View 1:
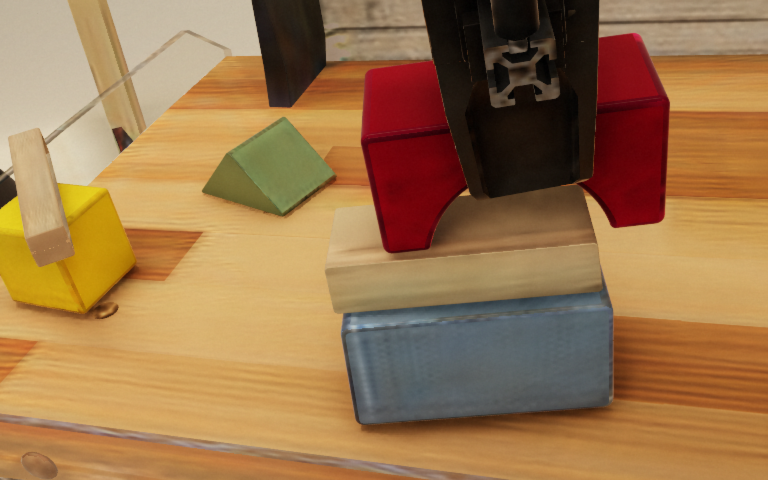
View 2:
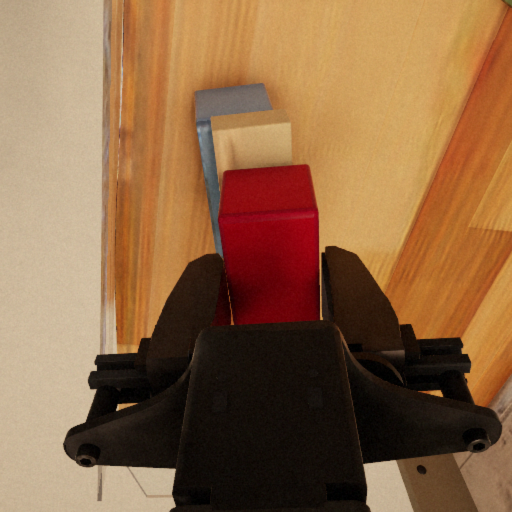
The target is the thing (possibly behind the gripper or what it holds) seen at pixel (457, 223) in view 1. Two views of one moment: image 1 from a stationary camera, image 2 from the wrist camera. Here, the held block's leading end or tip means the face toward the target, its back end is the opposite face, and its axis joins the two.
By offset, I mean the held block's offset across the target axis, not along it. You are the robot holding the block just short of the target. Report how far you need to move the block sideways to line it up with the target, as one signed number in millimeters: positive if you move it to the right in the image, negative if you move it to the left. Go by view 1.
-14 mm
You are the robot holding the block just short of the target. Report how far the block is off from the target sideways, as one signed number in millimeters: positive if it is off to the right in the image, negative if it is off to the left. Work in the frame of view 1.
+14 mm
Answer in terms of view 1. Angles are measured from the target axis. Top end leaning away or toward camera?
toward
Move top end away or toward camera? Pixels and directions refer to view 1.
away
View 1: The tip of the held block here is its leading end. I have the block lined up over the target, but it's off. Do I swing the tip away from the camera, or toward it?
Toward the camera.
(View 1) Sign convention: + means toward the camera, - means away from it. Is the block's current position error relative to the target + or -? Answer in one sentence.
The error is -.
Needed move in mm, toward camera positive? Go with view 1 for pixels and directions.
4 mm
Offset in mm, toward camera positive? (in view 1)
-4 mm
